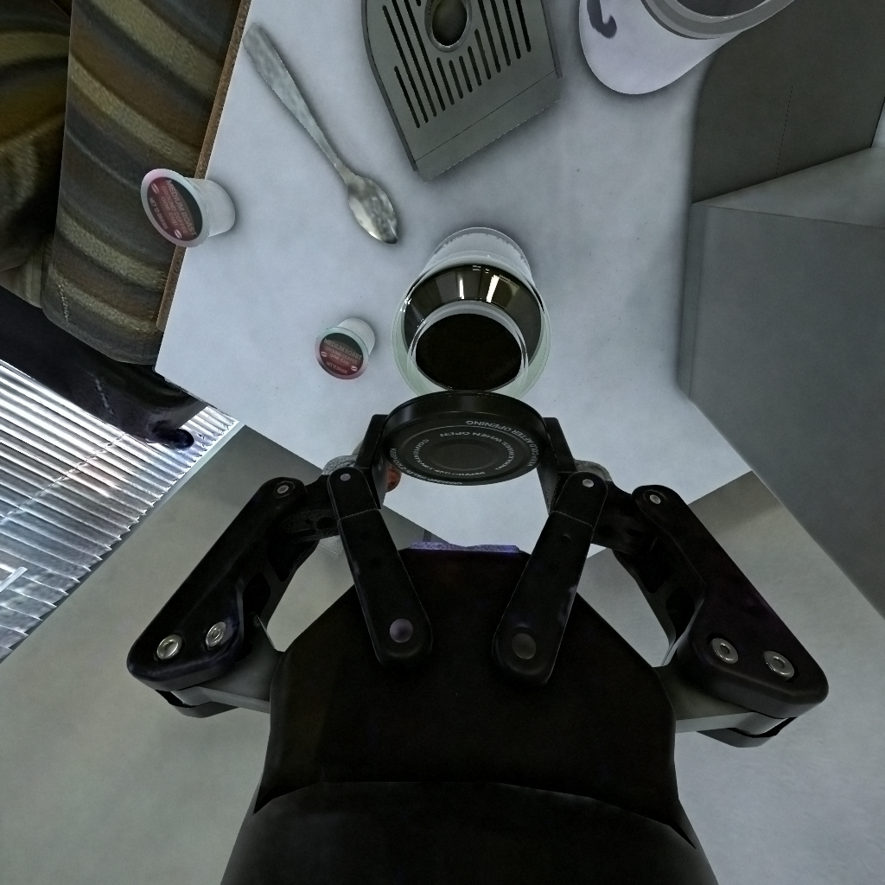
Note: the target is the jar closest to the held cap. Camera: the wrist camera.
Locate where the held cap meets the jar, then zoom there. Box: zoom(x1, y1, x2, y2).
zoom(270, 250, 660, 640)
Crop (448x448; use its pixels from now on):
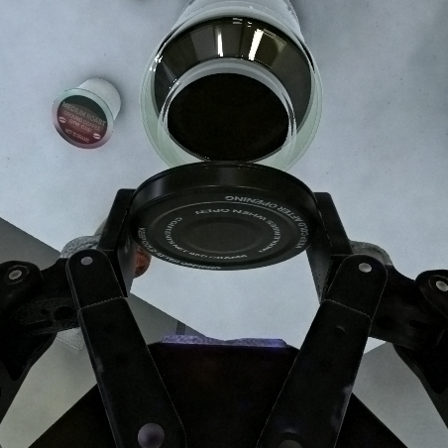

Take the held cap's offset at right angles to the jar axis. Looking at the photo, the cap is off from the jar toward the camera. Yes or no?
No

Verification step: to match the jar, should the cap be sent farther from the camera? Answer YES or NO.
NO

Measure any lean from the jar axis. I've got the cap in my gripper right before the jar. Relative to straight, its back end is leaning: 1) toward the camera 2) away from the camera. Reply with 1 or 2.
2

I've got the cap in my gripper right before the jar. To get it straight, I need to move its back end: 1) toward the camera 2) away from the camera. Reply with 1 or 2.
1

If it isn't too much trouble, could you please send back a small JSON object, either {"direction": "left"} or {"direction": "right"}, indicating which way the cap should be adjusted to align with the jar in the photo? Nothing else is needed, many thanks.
{"direction": "left"}

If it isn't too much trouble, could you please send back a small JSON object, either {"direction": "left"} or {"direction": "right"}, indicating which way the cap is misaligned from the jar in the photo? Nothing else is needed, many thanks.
{"direction": "right"}

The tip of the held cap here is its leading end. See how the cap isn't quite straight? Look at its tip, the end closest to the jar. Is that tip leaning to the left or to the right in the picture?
Left

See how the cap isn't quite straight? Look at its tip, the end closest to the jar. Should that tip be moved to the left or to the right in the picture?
Right

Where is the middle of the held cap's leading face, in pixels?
(222, 214)

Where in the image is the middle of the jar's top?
(225, 138)

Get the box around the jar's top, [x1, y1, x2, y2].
[156, 66, 296, 197]

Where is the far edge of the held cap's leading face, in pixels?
(214, 250)

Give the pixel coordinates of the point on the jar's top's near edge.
(233, 66)

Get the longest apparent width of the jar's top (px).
140 px

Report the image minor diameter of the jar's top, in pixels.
130 px

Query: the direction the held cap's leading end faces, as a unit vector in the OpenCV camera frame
[0.03, -0.89, 0.46]

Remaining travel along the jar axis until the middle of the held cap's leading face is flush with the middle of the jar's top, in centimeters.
4.2 cm

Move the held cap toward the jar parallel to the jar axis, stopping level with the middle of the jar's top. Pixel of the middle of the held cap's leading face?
(227, 160)
